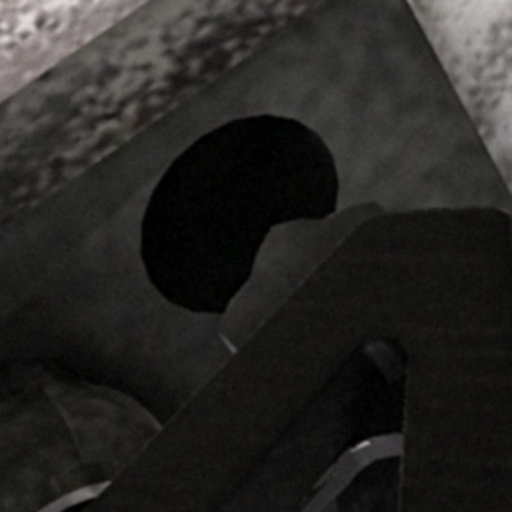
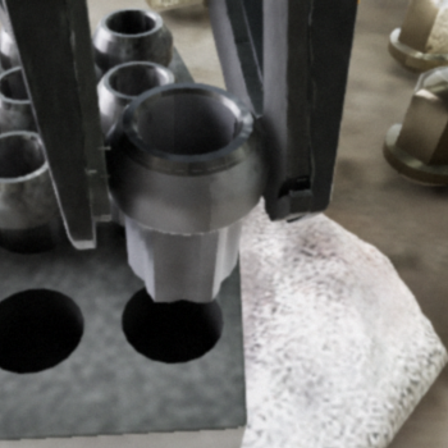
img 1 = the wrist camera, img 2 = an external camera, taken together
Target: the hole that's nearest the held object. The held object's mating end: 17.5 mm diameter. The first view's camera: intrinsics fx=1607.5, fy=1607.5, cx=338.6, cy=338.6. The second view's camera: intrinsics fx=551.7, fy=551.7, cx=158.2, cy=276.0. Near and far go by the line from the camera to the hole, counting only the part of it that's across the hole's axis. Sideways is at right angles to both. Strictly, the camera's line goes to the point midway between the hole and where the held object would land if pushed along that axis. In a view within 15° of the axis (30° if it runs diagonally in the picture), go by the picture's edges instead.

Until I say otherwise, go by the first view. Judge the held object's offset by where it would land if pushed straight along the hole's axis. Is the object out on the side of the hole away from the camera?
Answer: No
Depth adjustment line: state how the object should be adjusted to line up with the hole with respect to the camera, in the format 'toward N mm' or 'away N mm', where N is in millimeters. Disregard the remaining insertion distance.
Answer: away 1.7 mm
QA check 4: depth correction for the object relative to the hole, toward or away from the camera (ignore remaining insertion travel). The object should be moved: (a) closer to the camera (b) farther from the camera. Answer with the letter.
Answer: b
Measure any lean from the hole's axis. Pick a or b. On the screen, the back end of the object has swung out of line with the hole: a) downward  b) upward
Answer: b
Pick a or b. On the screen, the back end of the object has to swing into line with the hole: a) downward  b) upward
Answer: a
